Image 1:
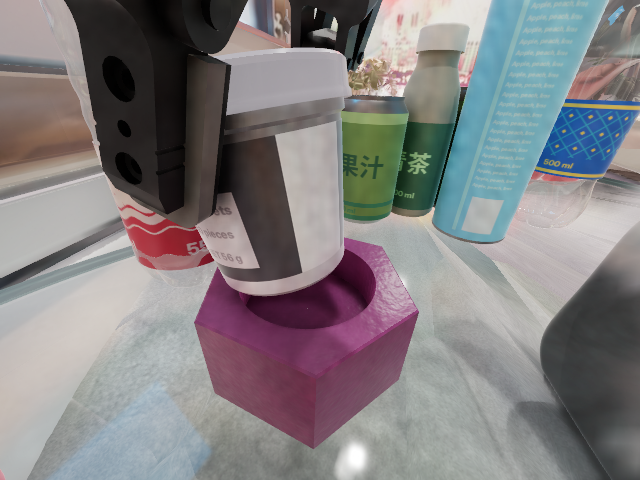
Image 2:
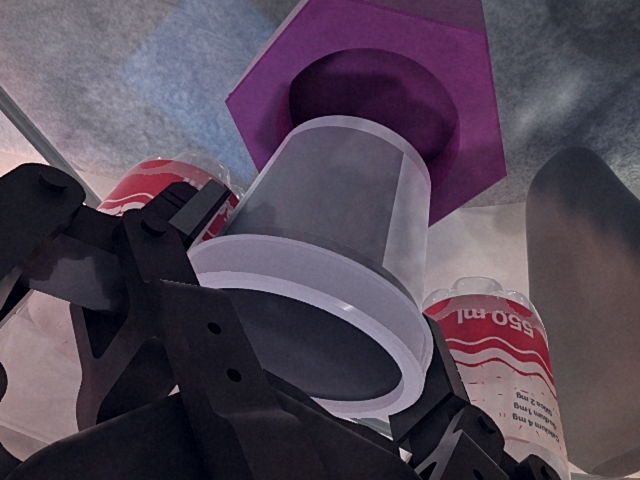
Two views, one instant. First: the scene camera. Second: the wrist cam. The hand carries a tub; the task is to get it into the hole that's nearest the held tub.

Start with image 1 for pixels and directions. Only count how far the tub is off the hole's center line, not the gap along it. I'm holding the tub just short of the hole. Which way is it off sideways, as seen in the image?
Left.
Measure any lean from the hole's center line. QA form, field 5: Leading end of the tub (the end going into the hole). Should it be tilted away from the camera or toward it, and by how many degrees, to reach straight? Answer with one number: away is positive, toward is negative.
4°
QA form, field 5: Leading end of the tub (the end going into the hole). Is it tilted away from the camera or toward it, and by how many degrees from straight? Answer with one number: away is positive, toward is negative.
-4°
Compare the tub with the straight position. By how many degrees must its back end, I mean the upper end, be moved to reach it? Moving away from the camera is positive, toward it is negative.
-4°
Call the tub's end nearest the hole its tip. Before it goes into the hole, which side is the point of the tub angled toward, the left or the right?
It's angled toward the right.
